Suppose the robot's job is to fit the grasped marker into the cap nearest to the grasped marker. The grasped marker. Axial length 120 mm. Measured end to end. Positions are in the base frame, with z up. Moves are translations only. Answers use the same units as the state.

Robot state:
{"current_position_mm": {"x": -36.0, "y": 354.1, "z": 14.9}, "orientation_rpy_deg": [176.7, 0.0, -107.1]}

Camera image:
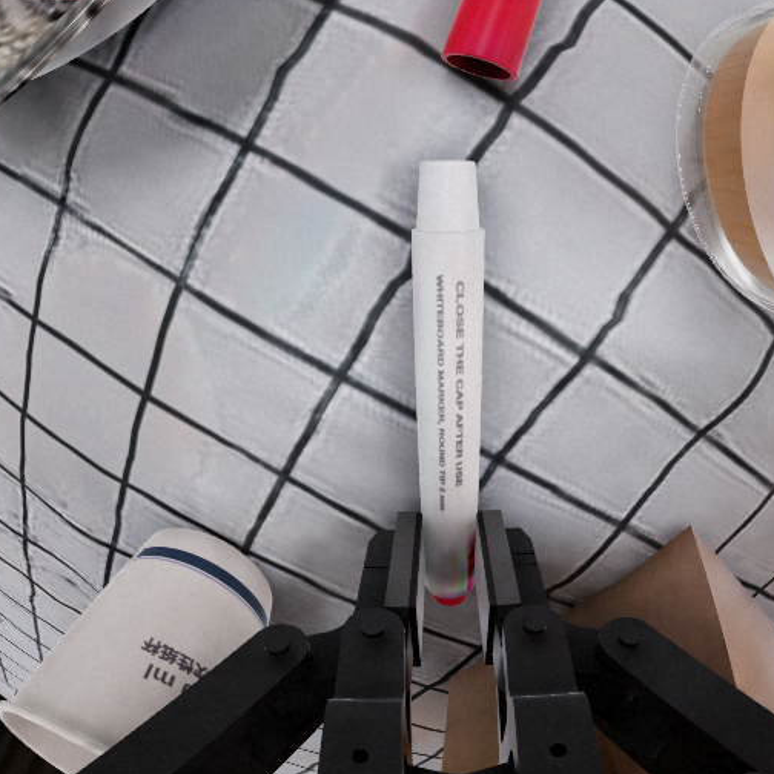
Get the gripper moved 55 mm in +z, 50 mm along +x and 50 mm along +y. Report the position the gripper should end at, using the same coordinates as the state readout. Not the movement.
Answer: {"x": 14.0, "y": 404.1, "z": 69.9}
